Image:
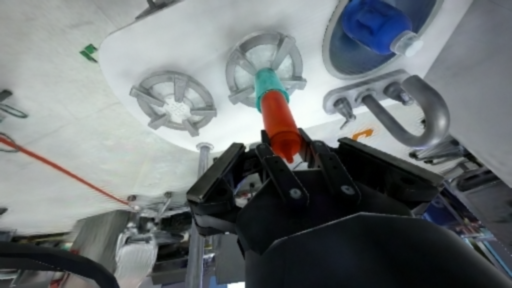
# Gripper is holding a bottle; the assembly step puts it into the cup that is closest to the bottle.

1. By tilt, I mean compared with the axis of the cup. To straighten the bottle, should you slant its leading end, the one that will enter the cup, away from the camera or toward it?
toward
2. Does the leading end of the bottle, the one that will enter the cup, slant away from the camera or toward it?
away
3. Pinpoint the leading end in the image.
[272, 102]
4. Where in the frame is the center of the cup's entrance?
[272, 103]
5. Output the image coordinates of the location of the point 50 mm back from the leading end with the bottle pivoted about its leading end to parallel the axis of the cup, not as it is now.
[280, 128]
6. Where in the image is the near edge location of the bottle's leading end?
[269, 90]
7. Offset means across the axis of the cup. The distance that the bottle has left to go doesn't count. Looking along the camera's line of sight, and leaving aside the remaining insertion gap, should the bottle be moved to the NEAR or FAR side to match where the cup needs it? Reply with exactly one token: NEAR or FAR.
FAR
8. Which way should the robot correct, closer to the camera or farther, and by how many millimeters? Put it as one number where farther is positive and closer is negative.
+5.6 mm
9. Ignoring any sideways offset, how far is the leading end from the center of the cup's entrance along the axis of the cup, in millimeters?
4.0 mm
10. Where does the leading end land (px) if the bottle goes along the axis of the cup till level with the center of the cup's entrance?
[272, 100]
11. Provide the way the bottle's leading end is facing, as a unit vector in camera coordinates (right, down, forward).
[-0.05, -0.66, 0.75]
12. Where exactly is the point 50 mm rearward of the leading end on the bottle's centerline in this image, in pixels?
[278, 121]
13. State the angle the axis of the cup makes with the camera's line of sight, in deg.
40°
